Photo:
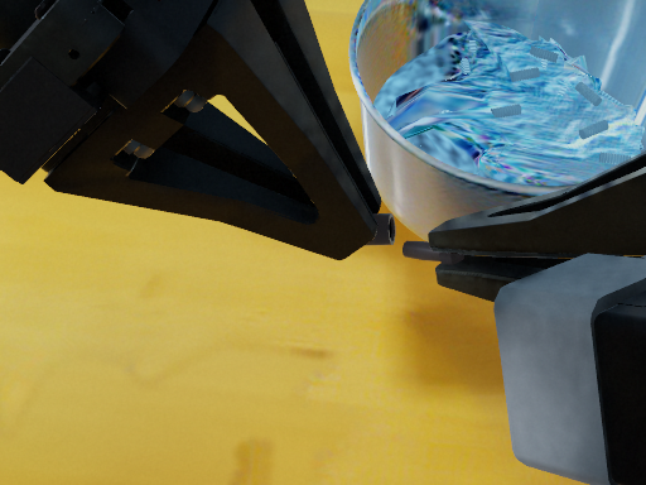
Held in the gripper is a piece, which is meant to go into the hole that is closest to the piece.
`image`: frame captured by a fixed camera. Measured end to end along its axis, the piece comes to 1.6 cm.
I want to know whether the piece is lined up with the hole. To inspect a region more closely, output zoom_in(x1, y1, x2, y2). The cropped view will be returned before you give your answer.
zoom_in(360, 180, 490, 310)
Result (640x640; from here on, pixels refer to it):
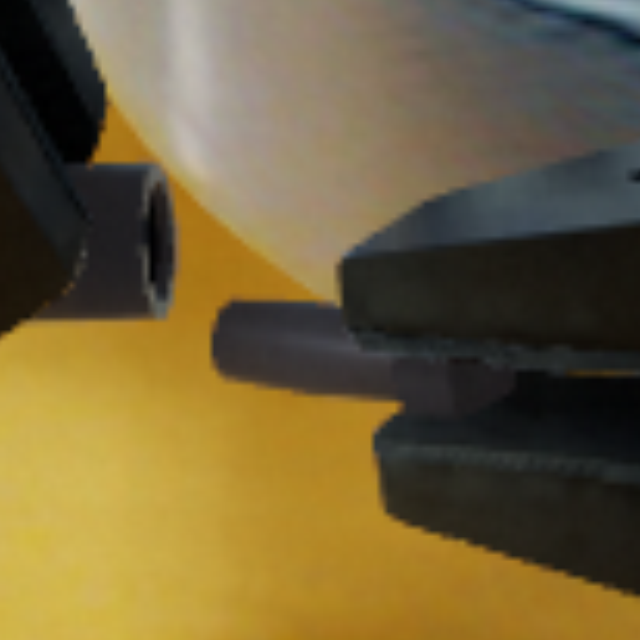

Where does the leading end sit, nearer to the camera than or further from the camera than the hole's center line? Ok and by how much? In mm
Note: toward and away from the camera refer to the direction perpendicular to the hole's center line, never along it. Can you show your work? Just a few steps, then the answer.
Leading end at (234, 340), hole at (159, 241)
Gap along the axis ≈ 3.5 mm
Pushed straight in, it lands at (172, 342)
Its miss has a component of 10.0 px further from the camera
Scale that way ≈ 4.25 px/mm
Offset = 10.0 / 4.25 = 2.4 mm
=> 2.4 mm further

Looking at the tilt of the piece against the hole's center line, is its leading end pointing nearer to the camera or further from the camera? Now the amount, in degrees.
23 deg further

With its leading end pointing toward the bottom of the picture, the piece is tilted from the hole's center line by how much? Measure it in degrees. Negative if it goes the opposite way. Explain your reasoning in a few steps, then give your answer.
Leading end at (234, 340)
10 mm back along its center line: (388, 356)
If it were straight, that would be at (416, 335)
The difference has a component of 19.9 px toward the bottom of the picture
At about 18.84 px/mm, that's 19.9 / 18.84 = 1.1 mm
Its tail end leans asin(1.1 / 10) = 6° that way, so its leading end points toward the top of the picture
=> -6

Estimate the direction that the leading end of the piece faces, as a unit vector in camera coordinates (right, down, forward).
[-0.77, -0.08, 0.63]

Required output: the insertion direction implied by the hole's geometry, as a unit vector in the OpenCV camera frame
[-0.96, 0.03, 0.29]

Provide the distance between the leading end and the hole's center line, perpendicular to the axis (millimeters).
5.9
